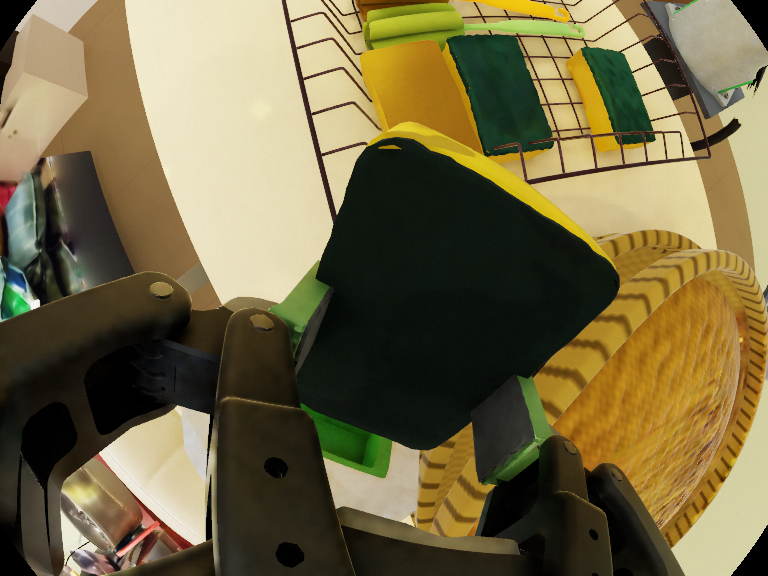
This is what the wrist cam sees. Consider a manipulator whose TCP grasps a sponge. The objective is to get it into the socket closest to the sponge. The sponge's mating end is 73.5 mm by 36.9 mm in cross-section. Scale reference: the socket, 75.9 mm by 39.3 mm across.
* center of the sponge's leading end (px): (361, 395)
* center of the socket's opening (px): (317, 417)
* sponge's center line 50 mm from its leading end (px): (413, 326)
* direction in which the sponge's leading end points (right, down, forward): [-0.40, 0.70, 0.58]
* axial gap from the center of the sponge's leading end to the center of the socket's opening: 41.1 mm
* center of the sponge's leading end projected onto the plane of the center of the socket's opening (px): (333, 440)
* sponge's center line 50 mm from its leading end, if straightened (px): (413, 308)

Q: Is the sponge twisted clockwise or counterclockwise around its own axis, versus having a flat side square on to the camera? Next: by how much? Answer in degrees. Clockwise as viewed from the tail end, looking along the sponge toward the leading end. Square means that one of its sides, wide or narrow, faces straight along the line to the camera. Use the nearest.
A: counterclockwise, 17°

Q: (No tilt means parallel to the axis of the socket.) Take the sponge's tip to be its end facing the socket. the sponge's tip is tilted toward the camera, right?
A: no

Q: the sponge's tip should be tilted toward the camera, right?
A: yes

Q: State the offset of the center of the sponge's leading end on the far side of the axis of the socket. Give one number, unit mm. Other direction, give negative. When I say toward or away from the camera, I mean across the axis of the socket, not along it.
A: -9.2

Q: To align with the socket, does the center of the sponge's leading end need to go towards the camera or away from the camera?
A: away

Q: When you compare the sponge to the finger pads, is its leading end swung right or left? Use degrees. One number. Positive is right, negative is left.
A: 0
